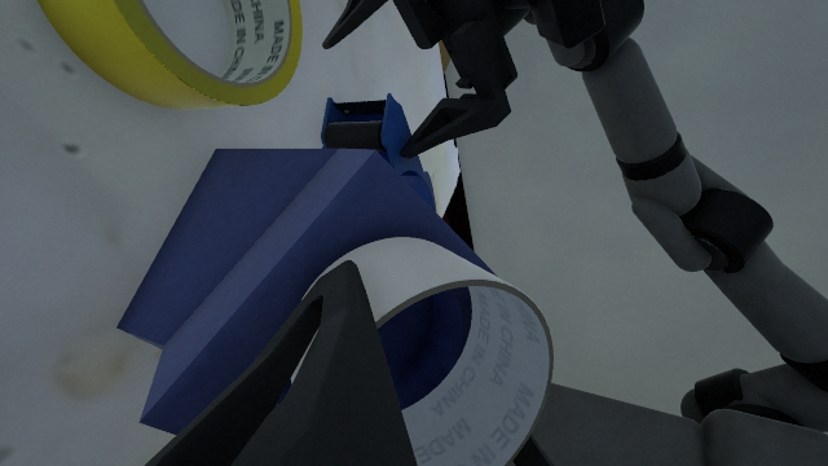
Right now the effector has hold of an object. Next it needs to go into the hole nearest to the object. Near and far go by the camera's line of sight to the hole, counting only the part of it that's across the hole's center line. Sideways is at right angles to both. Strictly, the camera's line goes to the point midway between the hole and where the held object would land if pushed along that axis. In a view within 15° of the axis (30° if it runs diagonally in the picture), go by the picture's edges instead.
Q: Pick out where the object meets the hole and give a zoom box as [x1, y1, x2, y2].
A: [110, 26, 550, 466]
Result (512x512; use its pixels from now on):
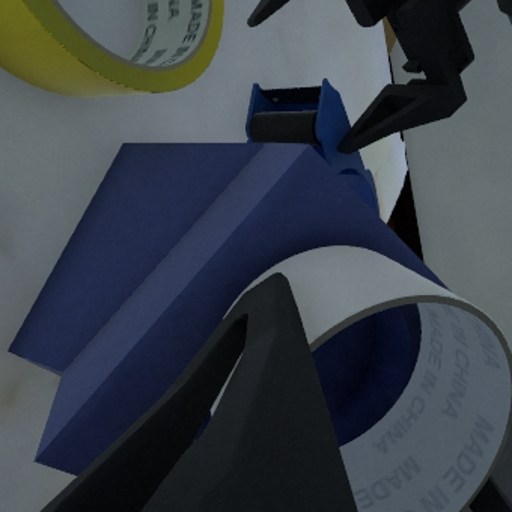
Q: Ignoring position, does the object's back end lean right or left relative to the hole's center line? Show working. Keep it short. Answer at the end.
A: Leading end at [329, 358]
30 mm back along its center line: [368, 409]
If it were straight, that would be at [371, 407]
The difference has a component of 3.6 px left
At about 3.64 px/mm, that's 3.6 / 3.64 = 1.0 mm
Its back end leans asin(1.0 / 30) = 2° that way, so its leading end points right
=> left
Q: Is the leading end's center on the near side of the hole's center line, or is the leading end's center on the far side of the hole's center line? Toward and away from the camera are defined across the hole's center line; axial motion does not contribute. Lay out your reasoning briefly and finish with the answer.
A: Leading end at [329, 358], hole at [313, 383]
Gap along the axis ≈ 3.5 mm
Pushed straight in, it lands at [325, 354]
Its miss has a component of 14.7 px to the near side
Scale that way ≈ 2.3 px/mm
Offset = 14.7 / 2.3 = 6.4 mm
=> near side
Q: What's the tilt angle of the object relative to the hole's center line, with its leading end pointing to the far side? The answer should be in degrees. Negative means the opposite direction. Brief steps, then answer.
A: If it were straight, the object would be seen about 37° from end-on
It's seen about 37° from end-on
Its back end leans 37 - 37 = 0°
=> 0
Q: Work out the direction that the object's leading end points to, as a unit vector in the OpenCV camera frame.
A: [-0.42, -0.23, 0.87]
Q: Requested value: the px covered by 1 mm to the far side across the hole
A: 2.3
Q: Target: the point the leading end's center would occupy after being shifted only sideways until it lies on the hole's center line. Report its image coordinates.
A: [317, 388]
